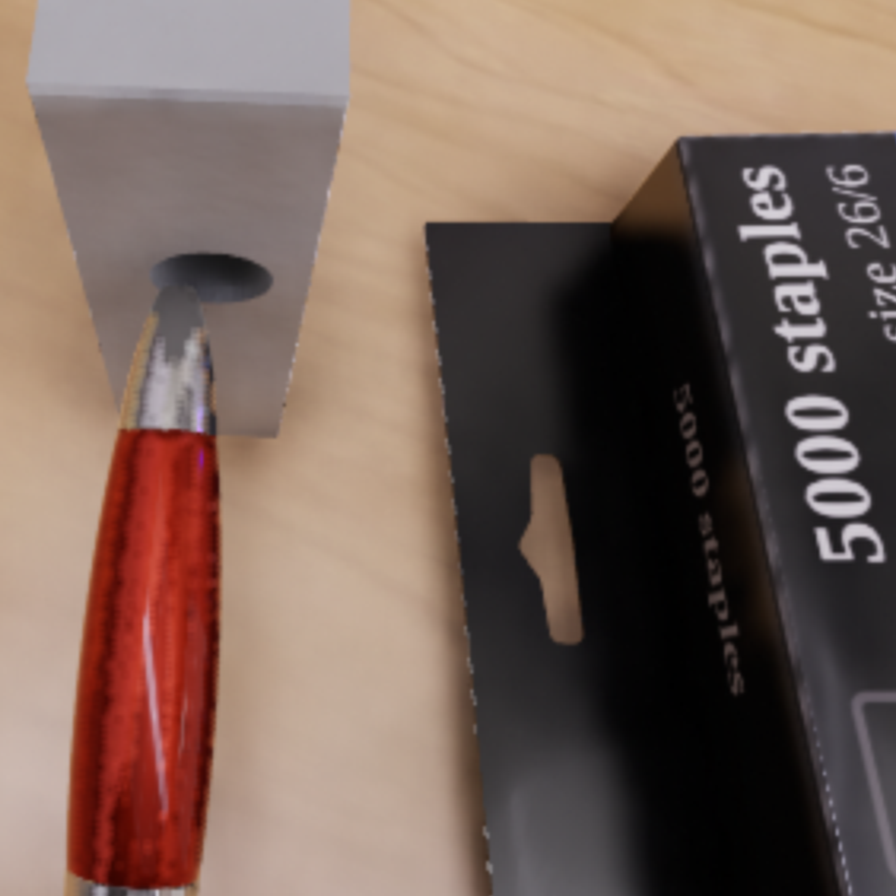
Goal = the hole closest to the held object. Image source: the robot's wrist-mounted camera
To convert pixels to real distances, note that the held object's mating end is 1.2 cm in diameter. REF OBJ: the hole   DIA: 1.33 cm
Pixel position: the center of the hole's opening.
[211, 279]

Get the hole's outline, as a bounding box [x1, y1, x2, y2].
[149, 253, 273, 303]

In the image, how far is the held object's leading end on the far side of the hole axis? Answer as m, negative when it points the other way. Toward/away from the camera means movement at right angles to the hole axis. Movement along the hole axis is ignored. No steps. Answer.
-0.0034

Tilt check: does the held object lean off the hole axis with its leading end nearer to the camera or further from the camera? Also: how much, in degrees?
nearer, 7°

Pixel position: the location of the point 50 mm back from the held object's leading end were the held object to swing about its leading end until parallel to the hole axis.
[140, 846]

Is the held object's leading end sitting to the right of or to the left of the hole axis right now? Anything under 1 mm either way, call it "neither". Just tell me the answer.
left

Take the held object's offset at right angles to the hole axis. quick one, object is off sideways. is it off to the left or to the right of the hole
to the left

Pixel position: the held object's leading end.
[178, 288]

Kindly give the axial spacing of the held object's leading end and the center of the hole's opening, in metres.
0.0027 m

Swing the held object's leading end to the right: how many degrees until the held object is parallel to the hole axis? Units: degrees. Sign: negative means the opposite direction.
-1

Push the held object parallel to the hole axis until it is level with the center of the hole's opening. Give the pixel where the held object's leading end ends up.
[180, 264]
